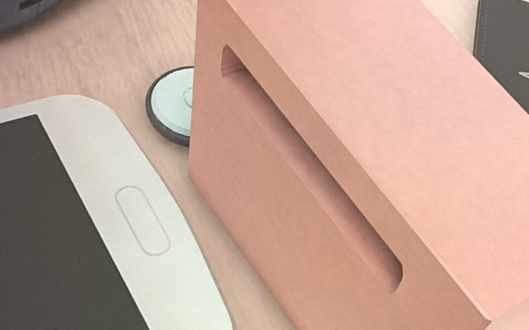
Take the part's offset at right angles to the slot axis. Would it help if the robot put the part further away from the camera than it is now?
Yes

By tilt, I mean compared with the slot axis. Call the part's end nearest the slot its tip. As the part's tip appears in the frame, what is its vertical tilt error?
Tip tilted down

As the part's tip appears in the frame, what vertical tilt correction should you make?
Tip tilted up
